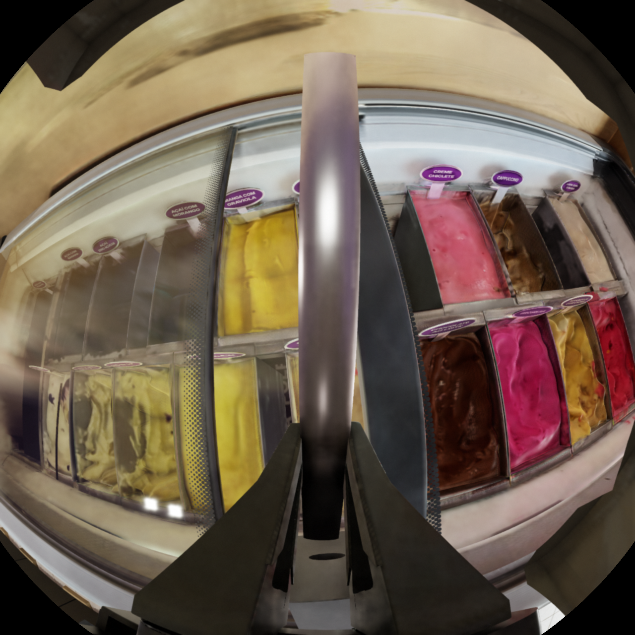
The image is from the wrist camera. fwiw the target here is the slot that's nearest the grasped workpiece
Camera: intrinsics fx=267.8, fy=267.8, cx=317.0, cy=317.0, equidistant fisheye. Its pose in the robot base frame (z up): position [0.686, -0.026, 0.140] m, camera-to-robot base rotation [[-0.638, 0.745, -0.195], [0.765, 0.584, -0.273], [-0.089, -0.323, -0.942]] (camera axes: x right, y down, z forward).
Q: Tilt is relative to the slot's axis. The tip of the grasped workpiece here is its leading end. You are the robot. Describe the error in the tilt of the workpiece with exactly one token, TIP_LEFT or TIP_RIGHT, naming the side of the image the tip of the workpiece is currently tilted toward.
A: TIP_LEFT

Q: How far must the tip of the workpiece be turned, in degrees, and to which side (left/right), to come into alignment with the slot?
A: 7 degrees, right

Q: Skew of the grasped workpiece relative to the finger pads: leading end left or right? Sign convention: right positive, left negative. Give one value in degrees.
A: 0

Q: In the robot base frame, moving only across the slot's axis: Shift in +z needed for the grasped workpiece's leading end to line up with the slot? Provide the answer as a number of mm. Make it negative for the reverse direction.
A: -5.3

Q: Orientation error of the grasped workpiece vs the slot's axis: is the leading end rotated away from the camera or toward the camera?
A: away

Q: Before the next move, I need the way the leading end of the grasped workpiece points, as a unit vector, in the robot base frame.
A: [0.70, 0.51, -0.51]

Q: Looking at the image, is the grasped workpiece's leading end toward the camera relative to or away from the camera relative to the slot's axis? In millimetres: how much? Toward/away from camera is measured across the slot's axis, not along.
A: 5.4 mm toward

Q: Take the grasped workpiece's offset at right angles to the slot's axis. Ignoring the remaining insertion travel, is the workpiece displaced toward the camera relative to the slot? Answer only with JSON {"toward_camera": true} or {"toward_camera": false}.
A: {"toward_camera": true}

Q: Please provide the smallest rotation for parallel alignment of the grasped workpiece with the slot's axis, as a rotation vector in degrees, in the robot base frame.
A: [14, -9, 9]

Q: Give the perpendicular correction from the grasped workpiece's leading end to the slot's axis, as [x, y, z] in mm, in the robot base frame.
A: [-0.9, -1.0, -5.3]
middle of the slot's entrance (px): (326, 556)
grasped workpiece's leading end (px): (321, 537)
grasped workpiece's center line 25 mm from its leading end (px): (322, 508)
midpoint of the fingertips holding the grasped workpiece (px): (324, 431)
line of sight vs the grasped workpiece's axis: 31°
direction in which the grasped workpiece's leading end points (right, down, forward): [-0.01, 0.98, 0.21]
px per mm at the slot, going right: 1.9
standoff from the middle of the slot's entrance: 20.1 mm
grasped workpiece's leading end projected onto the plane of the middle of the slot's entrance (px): (326, 563)
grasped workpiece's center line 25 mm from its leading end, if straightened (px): (312, 498)
